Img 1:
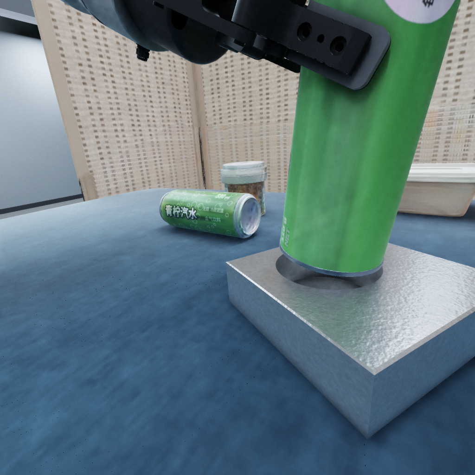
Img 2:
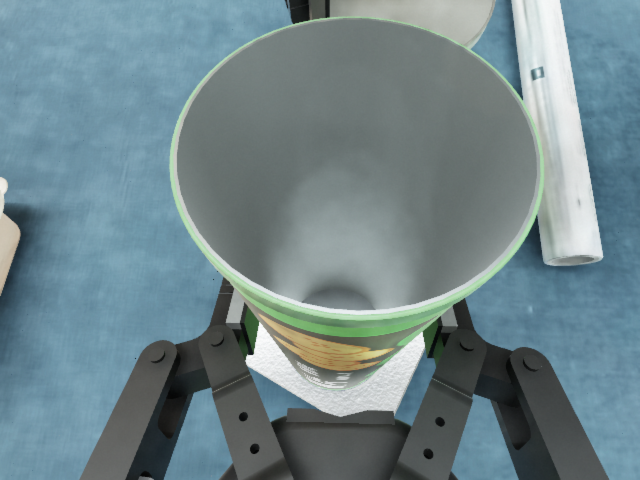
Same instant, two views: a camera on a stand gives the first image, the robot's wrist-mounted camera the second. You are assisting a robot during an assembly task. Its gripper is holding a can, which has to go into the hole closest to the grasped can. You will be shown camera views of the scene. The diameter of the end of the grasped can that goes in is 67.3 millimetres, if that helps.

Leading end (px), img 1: (328, 249)
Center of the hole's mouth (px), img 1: (326, 264)
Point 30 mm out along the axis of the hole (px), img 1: (327, 221)
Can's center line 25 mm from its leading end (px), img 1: (335, 215)
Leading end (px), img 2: (335, 337)
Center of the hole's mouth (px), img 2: (340, 338)
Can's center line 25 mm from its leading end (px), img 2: (335, 329)
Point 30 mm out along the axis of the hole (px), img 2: (340, 336)
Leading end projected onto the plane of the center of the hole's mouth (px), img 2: (335, 337)
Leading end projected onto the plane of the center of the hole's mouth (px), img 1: (328, 262)

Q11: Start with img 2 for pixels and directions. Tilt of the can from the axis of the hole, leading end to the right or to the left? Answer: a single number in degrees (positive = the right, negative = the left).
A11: -1

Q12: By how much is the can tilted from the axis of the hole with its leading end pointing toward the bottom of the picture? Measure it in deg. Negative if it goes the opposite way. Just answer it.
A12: 9

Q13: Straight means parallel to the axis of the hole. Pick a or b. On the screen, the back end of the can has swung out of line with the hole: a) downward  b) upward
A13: b

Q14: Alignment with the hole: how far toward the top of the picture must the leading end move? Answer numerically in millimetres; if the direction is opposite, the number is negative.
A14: -0.2

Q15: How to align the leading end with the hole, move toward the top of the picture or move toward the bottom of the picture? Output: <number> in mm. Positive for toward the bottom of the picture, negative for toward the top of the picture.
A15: 0.2

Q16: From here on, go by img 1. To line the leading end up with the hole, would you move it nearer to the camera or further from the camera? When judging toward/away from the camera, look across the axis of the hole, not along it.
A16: Nearer

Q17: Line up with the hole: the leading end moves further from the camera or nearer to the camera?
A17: Nearer

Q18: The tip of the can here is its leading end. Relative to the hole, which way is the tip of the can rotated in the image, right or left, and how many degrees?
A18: Left, 8 degrees
